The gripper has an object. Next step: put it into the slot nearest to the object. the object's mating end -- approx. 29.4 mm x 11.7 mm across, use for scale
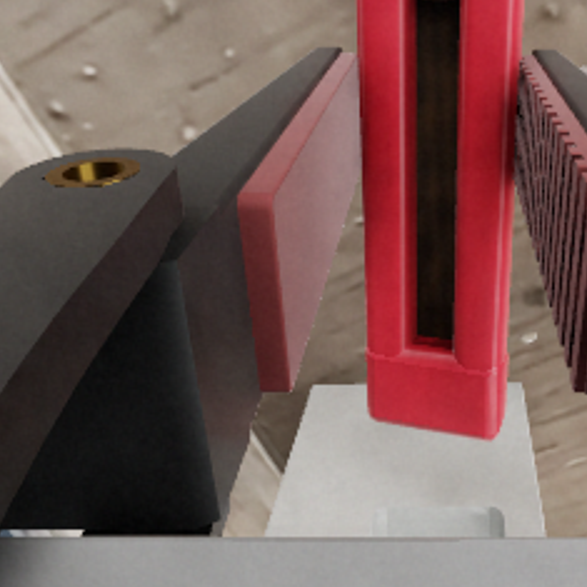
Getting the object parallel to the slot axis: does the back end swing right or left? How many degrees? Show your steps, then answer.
Leading end at (435, 421)
50 mm back along its center line: (437, 202)
If it were straight, that would be at (429, 205)
The difference has a component of 7.7 px right
At about 5.23 px/mm, that's 7.7 / 5.23 = 1.5 mm
Its back end leans asin(1.5 / 50) = 2° that way, so its leading end points left
So: 2° left
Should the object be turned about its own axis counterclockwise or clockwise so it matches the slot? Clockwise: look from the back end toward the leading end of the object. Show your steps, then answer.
Across its leading end, its midline runs from (374, 410) to (500, 432)
Matched to the slot, that would run from (370, 420) to (501, 422)
So it's rolled about 15° clockwise
So: Counterclockwise
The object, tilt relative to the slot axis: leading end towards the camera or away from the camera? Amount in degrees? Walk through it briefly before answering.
If it were straight, the object would be seen about 52° from end-on
It's seen about 54° from end-on
Its back end leans 54 - 52 = 2° away from the camera, so its leading end points towards the camera
So: 2° towards
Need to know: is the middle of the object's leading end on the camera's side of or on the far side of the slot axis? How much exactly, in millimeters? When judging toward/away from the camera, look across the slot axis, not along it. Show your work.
Leading end at (435, 421), slot at (437, 527)
Gap along the axis ≈ 25.6 mm
Pushed straight in, it lands at (438, 511)
Its miss has a component of 16.1 px away from the camera
Scale that way ≈ 3.4 px/mm
Offset = 16.1 / 3.4 = 4.7 mm
So: 4.7 mm to the far side
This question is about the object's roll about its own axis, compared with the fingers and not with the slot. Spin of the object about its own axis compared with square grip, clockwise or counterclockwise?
Clockwise
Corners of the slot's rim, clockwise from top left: (373, 506), (503, 506), (507, 550), (366, 551)
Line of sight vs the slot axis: 44°
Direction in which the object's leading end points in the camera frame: [-0.01, 0.94, 0.34]
